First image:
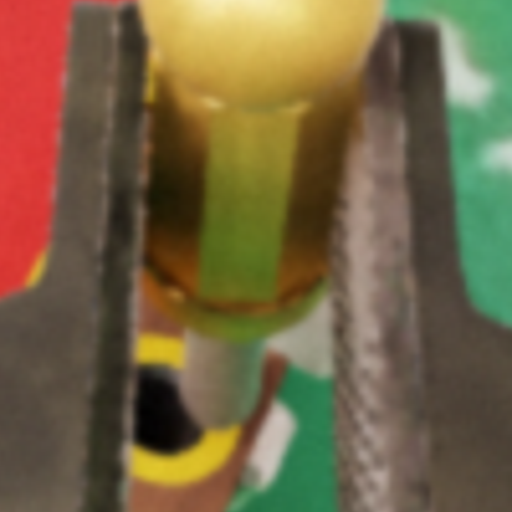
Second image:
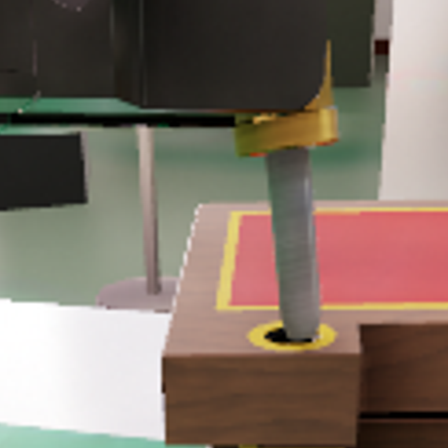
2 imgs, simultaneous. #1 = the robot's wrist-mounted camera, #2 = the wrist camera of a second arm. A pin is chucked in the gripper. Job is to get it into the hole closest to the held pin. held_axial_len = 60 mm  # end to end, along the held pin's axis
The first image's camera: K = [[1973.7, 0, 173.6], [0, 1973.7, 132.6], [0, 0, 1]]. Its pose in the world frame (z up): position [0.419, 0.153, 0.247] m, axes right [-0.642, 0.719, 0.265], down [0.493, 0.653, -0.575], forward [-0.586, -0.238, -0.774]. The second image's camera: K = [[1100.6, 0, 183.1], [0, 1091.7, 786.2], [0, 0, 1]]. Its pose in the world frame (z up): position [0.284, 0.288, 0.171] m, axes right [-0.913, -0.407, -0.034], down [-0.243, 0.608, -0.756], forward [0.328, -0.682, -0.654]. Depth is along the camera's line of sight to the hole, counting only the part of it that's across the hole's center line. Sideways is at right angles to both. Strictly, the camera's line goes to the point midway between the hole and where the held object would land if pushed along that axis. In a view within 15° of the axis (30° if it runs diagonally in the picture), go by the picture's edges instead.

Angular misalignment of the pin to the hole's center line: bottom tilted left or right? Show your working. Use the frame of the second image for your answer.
Bottom at (303, 338)
20 mm back along its center line: (289, 183)
If it were straight, that would be at (308, 185)
The difference has a component of 19.1 px left
At about 7.45 px/mm, that's 19.1 / 7.45 = 2.6 mm
Its tail end leans asin(2.6 / 20) = 7° that way, so its bottom points right
Answer: Right
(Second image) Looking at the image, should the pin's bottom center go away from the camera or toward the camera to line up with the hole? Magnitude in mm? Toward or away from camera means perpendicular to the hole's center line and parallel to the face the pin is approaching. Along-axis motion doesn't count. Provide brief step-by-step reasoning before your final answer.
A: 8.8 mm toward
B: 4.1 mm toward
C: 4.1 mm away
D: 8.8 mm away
The second image: bottom at (303, 338), hole at (291, 335)
The first image: bottom at (217, 409), hole at (160, 408)
Let g be the gap along the axis, d the offset away from the second image's camera, and s the offset to the right in the second image
s ≈ 1.7 mm
In the second image it looks -0.3 mm out along the axis: 0.95 g + 0.32 d = -0.3
In the first image it looks 4.0 mm across the axis (right is positive): -1.0 d - 0.04 s = 4.0
Solving: g = 1.1 mm, d = -4.1 mm
Answer: C
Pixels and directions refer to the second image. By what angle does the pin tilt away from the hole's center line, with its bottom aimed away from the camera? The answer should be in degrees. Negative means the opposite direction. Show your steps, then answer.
If it were straight, the pin would be seen about 71° from end-on
It's seen about 83° from end-on
Its tail end leans 83 - 71 = 12° away from the camera, so its bottom points toward the camera
Answer: -12
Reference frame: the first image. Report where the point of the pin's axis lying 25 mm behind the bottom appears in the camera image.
(234, 245)
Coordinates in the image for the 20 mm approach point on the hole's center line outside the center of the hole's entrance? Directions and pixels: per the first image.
(233, 276)
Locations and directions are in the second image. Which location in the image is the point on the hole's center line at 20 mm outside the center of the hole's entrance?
(296, 186)
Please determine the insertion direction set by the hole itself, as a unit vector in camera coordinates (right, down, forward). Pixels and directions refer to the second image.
[0.03, 0.76, 0.65]
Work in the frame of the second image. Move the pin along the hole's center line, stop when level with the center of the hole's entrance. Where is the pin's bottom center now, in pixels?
(302, 345)
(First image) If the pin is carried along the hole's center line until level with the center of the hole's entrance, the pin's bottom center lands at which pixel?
(213, 415)
